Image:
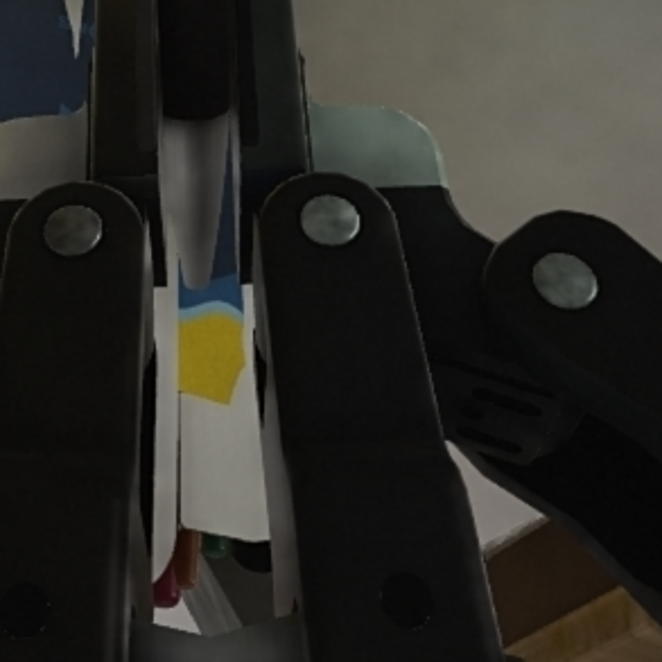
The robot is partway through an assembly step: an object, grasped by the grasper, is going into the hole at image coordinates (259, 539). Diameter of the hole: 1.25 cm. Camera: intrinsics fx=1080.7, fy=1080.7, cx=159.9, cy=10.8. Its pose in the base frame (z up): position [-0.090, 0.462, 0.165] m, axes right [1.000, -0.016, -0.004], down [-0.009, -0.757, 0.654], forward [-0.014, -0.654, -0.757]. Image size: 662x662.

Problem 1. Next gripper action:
Swing the object's tail end 4° right and 23° towards the camera, pivoting on its leading end. Move the object 11.9 mm right and 10.9 mm away from the camera. Then guide it straight in.
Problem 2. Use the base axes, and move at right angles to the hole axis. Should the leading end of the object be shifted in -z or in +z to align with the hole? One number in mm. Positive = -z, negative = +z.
9.7
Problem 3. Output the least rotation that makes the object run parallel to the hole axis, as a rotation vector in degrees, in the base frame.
[23, 0, -1]
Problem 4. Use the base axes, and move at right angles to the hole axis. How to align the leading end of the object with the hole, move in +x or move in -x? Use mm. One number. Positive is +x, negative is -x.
12.9
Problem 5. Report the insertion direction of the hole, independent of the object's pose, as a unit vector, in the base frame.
[0.00, -1.00, 0.00]
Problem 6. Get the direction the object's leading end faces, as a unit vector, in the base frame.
[0.02, -0.92, 0.40]
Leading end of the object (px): [197, 285]
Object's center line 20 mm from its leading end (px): [193, 141]
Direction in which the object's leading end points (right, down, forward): [0.03, 0.95, 0.30]
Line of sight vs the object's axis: 58°
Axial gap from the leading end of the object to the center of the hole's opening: 97.1 mm
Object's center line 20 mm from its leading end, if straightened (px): [198, 183]
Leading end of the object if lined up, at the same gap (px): [291, 223]
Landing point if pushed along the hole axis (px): [194, 592]
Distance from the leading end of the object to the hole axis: 16.1 mm
